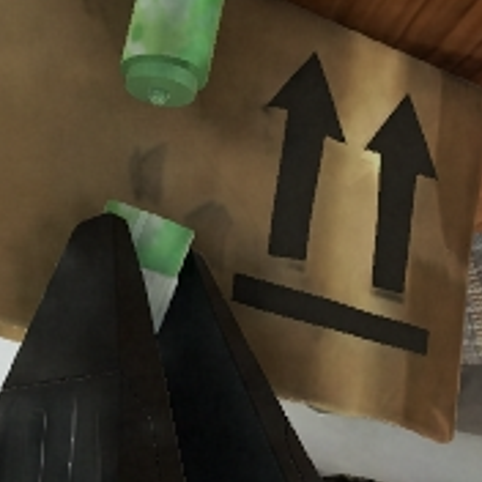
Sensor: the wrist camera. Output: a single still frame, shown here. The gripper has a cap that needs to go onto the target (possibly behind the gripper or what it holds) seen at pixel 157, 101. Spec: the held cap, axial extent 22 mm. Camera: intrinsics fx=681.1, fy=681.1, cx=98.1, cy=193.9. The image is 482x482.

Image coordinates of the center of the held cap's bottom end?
(151, 215)

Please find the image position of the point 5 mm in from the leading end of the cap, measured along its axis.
(142, 238)

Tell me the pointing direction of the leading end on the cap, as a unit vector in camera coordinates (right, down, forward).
[0.37, -0.93, 0.06]

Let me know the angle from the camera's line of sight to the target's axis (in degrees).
66 degrees

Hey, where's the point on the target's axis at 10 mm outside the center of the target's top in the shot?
(148, 145)

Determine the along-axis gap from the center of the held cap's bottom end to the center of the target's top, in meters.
0.0238 m

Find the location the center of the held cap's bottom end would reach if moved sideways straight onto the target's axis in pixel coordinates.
(134, 209)

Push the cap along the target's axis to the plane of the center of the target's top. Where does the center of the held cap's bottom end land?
(173, 107)

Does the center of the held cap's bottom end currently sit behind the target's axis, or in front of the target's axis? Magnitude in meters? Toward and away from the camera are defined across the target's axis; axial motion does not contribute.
Behind, 0.0016 m

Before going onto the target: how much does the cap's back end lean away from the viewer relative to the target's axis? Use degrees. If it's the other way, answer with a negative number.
11

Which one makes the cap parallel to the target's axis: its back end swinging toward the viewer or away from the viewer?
Toward

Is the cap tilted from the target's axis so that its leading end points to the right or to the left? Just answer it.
Right

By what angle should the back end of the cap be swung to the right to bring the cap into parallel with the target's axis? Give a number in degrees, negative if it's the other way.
10
